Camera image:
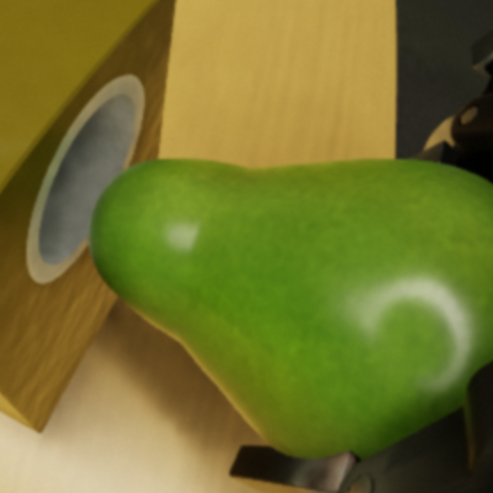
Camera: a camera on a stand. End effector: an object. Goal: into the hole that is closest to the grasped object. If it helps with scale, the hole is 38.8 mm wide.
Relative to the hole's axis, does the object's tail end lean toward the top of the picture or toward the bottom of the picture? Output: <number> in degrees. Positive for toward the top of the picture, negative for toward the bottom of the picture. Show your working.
Leading end at (101, 210)
50 mm back along its center line: (325, 300)
If it were straight, that would be at (316, 314)
The difference has a component of 16.9 px toward the top of the picture
At about 4.97 px/mm, that's 16.9 / 4.97 = 3.4 mm
Its tail end leans asin(3.4 / 50) = 4° that way, so its leading end points toward the bottom of the picture
Answer: 4
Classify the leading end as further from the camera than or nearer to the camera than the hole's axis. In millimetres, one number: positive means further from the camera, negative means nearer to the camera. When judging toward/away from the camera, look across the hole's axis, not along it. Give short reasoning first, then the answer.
Leading end at (101, 210), hole at (90, 181)
Gap along the axis ≈ 4.1 mm
Pushed straight in, it lands at (85, 203)
Its miss has a component of 5.0 px further from the camera
Scale that way ≈ 1.46 px/mm
Offset = 5.0 / 1.46 = 3.4 mm
Answer: 3.4
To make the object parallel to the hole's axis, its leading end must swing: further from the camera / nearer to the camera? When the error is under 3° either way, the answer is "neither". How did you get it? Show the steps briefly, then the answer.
If it were straight, the object would be seen about 74° from end-on
It's seen about 67° from end-on
Its tail end leans 74 - 67 = 7° nearer to the camera, so its leading end points further from the camera
Answer: nearer
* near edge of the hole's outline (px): (59, 165)
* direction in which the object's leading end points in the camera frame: [-0.91, -0.39, 0.16]
